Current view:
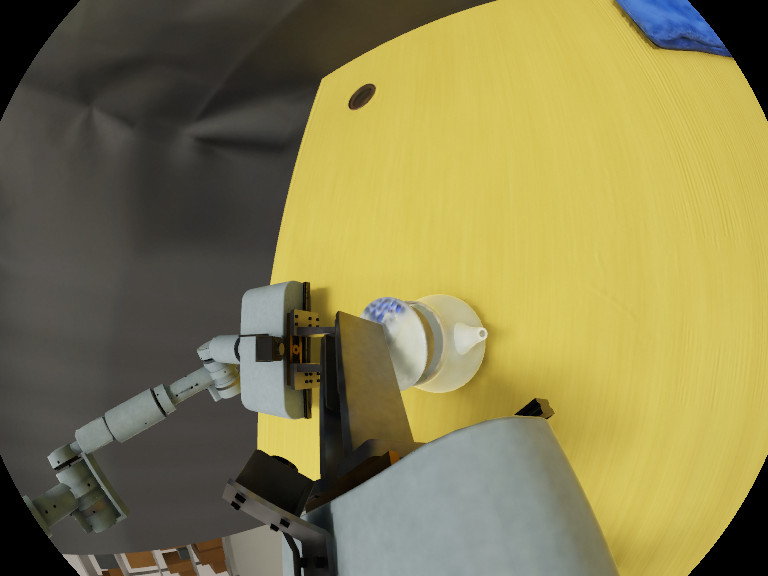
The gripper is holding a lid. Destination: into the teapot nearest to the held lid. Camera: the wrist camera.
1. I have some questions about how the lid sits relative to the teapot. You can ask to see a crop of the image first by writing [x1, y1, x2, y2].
[340, 270, 500, 430]
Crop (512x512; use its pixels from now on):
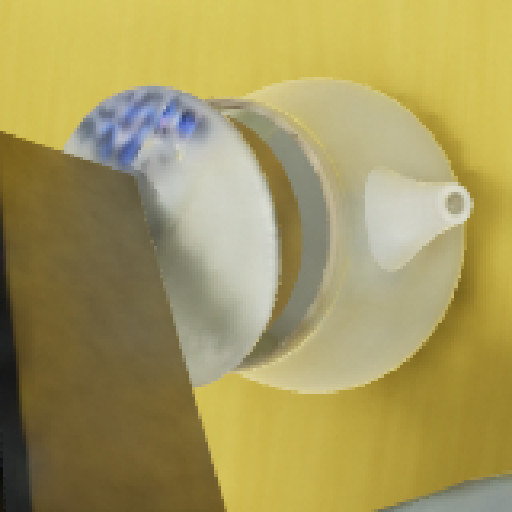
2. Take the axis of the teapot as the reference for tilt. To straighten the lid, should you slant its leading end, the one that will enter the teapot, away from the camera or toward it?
away
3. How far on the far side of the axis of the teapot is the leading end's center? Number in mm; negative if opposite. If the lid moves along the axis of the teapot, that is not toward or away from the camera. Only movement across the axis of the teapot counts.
-2.6
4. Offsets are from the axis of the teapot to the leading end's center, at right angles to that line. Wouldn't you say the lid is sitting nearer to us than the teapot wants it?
Yes
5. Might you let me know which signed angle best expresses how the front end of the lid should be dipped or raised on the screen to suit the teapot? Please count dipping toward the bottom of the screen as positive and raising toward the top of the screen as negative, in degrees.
+7°
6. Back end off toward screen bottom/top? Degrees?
Toward screen bottom, 7°
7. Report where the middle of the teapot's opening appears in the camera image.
(210, 234)
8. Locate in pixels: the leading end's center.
(202, 231)
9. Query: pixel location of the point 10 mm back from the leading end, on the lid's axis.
(171, 236)
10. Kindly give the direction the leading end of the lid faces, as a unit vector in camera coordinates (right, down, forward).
[0.69, 0.03, 0.73]
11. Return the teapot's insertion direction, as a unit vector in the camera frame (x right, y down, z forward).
[0.60, 0.16, 0.78]
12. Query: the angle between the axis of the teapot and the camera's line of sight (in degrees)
33
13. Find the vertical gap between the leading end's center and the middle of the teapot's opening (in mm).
7.5
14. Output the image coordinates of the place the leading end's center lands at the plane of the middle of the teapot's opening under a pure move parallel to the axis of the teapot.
(220, 231)
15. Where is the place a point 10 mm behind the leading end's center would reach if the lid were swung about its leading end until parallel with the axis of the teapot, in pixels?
(175, 231)
